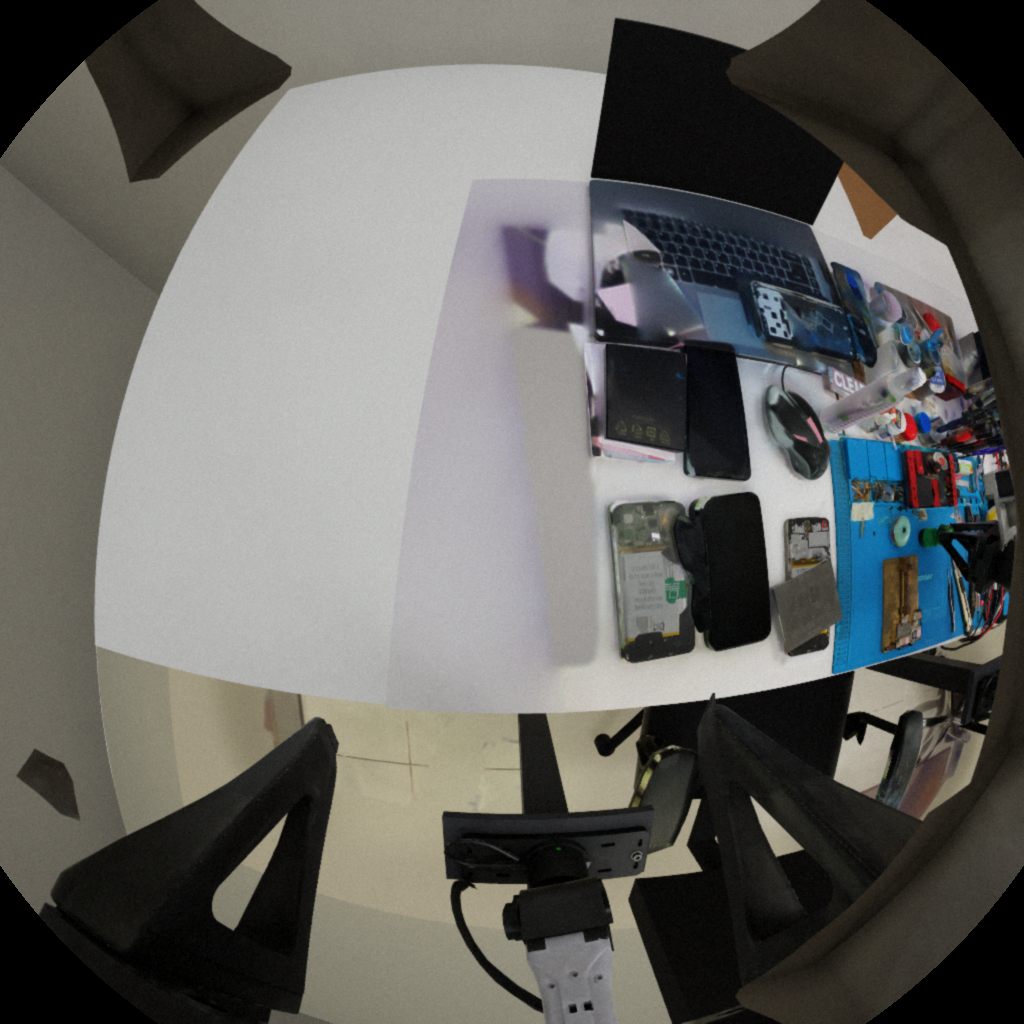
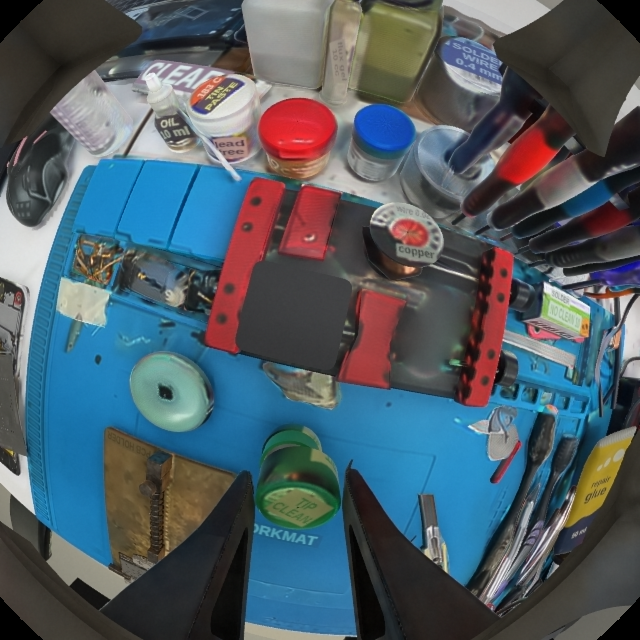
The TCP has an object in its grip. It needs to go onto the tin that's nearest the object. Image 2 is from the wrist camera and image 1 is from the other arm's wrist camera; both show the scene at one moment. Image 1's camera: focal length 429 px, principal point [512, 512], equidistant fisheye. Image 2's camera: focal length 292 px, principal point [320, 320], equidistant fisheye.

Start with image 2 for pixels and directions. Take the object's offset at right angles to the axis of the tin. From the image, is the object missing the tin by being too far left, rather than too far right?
No
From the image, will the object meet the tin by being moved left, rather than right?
Yes
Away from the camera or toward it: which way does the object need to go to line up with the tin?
away
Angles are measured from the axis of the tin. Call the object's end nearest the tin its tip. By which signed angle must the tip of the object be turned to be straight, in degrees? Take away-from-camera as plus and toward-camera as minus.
+16°
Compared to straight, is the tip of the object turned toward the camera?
Yes
